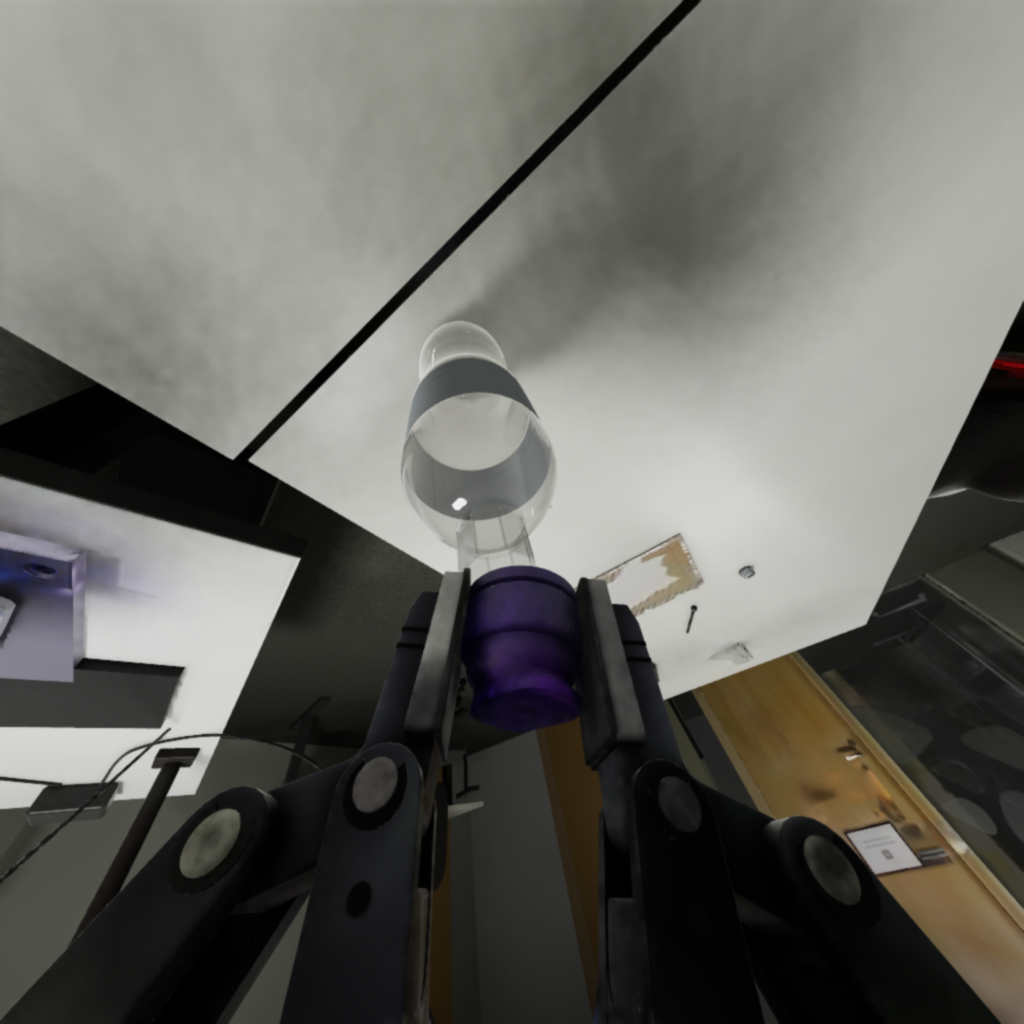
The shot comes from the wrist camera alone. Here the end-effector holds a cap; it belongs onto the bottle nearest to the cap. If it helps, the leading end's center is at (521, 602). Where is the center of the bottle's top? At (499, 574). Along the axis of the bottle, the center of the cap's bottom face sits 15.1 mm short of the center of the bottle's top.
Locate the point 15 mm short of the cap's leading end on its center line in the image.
(521, 653)
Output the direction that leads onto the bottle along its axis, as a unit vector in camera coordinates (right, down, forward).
[-0.17, -0.65, 0.74]
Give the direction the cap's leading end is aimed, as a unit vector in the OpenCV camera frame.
[0.03, -0.61, 0.80]
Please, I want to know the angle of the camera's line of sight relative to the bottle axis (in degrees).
53°
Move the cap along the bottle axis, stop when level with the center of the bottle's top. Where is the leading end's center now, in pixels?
(512, 562)
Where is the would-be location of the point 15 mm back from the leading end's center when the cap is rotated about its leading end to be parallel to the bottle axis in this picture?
(533, 654)
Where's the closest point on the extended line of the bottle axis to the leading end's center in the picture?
(507, 614)
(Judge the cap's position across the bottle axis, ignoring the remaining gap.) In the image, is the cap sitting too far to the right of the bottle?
Yes
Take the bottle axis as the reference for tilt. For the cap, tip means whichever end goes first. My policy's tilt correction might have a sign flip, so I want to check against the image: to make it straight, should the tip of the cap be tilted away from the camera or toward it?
The tip should be tilted toward the camera.
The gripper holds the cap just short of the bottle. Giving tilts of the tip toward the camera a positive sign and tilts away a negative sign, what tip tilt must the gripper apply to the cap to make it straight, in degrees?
+6°
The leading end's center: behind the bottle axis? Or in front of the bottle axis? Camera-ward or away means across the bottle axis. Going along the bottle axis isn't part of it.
in front
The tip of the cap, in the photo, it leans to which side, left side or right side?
right
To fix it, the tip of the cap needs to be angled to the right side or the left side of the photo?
It needs to be angled to the left side.
